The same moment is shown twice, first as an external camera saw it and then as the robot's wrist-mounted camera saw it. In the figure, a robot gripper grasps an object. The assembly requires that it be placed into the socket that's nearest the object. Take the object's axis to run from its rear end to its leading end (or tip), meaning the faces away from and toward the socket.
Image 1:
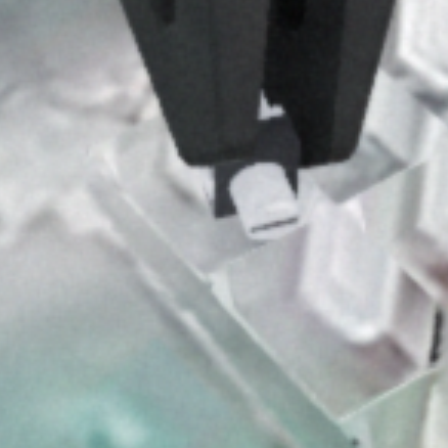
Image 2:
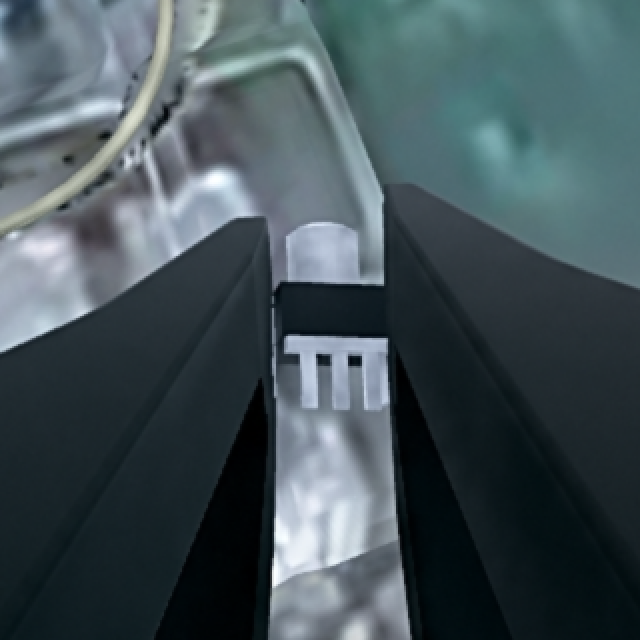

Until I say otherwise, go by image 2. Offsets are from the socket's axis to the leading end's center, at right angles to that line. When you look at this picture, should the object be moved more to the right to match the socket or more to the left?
right
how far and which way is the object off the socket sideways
3.0 mm left
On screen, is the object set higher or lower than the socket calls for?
higher
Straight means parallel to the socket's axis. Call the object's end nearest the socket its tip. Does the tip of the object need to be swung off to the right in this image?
Yes.
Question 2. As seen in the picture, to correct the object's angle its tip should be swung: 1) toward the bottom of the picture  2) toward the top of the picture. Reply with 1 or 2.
2
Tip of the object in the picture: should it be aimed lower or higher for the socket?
higher
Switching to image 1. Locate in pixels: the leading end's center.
(249, 194)
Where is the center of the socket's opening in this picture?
(210, 179)
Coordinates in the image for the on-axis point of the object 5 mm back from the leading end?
(250, 165)
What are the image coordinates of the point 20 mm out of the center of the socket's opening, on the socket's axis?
(220, 44)
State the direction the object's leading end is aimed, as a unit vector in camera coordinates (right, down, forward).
[0.08, 0.57, 0.82]
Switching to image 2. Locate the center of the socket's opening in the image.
(347, 398)
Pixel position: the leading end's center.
(314, 340)
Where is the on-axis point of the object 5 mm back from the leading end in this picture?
(326, 325)
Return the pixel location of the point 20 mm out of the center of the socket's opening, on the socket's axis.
(390, 362)
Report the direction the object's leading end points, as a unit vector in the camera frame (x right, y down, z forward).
[-0.13, 0.41, 0.90]
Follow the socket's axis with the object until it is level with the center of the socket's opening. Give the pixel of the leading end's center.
(311, 343)
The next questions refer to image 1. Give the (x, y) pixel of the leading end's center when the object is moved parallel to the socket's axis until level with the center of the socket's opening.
(248, 204)
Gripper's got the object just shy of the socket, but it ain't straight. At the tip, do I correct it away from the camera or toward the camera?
Toward
